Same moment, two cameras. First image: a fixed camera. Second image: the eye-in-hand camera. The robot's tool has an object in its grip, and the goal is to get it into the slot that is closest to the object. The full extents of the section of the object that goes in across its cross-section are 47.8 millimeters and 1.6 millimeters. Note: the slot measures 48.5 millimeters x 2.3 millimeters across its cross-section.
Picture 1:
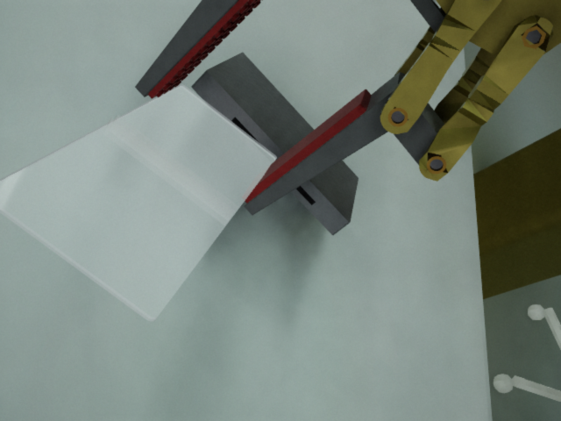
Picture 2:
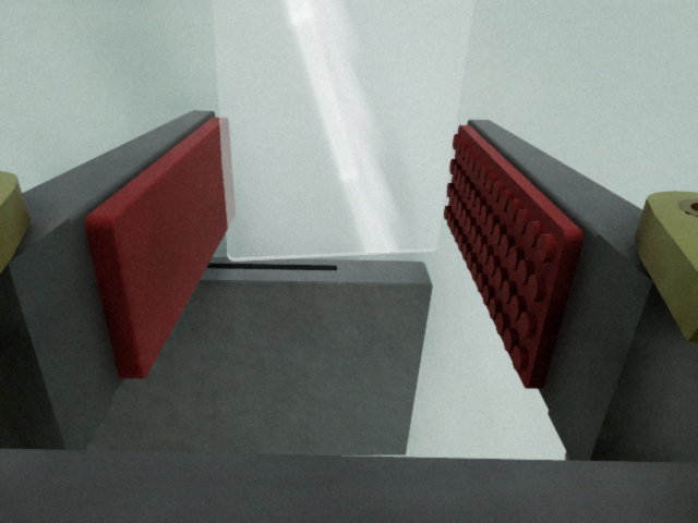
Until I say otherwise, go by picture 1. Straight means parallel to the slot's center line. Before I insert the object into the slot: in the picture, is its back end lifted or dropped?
Dropped
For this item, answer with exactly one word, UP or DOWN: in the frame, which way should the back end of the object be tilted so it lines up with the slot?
UP
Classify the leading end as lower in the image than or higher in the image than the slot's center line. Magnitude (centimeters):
Higher, 1.67 cm
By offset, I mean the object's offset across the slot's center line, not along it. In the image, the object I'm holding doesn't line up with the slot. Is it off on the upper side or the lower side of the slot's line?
upper
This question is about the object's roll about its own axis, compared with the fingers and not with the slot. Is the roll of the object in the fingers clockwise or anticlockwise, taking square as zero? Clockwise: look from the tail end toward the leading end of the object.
Anticlockwise
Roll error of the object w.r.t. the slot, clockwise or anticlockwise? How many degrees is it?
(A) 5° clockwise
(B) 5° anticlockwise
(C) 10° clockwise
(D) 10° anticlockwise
D
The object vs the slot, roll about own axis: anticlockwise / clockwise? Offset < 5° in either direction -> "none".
Anticlockwise
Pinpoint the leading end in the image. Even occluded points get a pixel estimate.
(229, 122)
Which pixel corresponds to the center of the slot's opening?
(274, 162)
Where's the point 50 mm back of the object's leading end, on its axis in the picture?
(178, 164)
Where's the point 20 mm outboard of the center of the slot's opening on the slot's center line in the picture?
(263, 178)
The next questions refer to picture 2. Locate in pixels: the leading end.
(337, 254)
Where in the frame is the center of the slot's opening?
(227, 266)
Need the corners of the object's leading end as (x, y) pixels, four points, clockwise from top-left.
(227, 258), (435, 248), (438, 251), (227, 261)
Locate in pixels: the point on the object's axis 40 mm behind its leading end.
(347, 64)
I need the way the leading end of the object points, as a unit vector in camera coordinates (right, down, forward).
[-0.06, 0.89, 0.45]
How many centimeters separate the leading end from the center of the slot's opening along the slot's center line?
0.29 cm
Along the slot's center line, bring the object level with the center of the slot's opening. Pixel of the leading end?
(336, 265)
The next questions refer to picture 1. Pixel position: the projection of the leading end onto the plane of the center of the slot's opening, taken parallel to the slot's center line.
(231, 120)
